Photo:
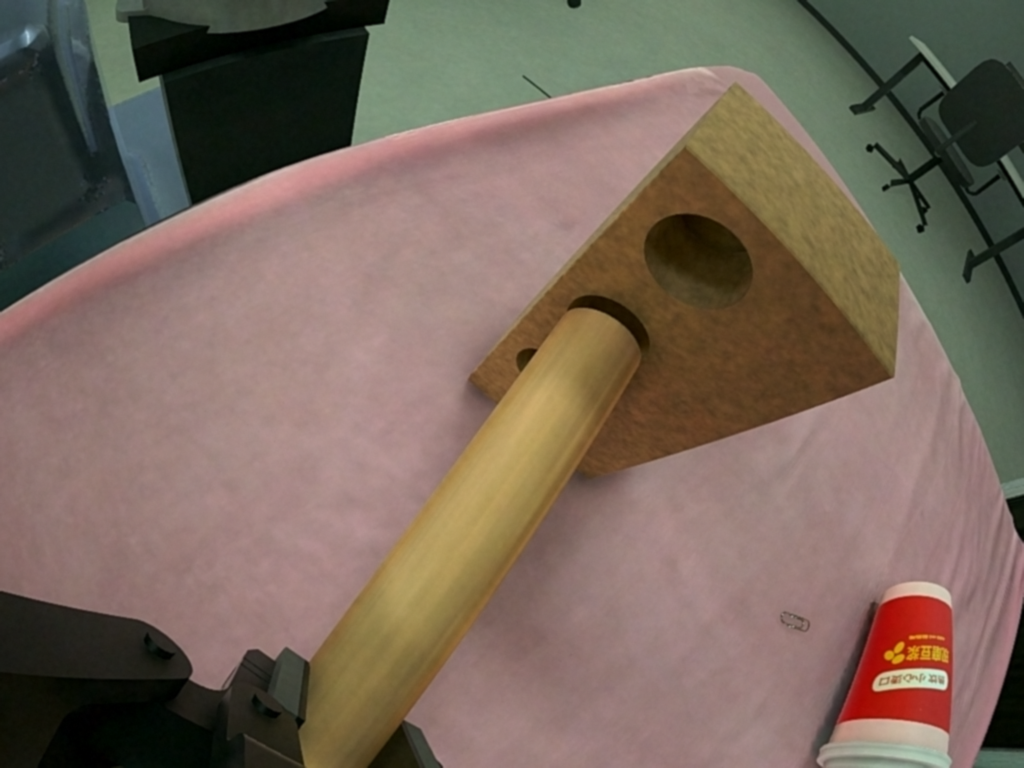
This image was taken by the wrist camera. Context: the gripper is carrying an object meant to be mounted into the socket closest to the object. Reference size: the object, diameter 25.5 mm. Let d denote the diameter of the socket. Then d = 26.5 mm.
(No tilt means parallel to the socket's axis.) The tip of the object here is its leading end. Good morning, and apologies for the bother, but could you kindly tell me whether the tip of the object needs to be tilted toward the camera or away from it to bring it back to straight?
Away
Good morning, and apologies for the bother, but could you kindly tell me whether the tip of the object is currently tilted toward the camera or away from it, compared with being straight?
Toward
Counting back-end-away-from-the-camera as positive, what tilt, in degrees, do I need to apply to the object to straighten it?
-4.8 degrees
